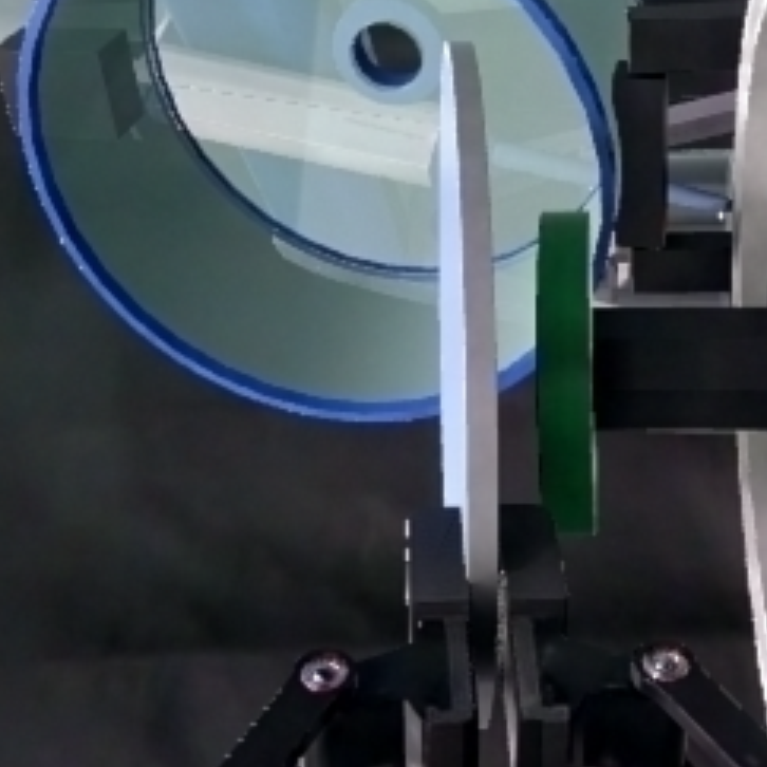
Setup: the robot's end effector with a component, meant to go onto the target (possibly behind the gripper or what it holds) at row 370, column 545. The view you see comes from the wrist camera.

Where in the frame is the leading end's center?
(473, 370)
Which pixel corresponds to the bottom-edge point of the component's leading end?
(481, 715)
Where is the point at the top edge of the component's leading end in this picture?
(466, 51)
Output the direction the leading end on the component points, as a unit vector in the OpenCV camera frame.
[1.00, -0.01, 0.02]
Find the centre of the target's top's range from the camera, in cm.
21.2 cm
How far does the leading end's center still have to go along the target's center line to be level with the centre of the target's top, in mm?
12 mm
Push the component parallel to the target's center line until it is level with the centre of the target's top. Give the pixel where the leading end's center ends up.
(544, 370)
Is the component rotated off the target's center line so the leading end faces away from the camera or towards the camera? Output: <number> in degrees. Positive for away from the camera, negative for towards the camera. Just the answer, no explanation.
9
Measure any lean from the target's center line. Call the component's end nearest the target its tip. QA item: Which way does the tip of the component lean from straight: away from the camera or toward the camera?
The tip leans 9° away from the camera.
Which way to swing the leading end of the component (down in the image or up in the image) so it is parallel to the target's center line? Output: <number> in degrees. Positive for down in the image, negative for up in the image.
1
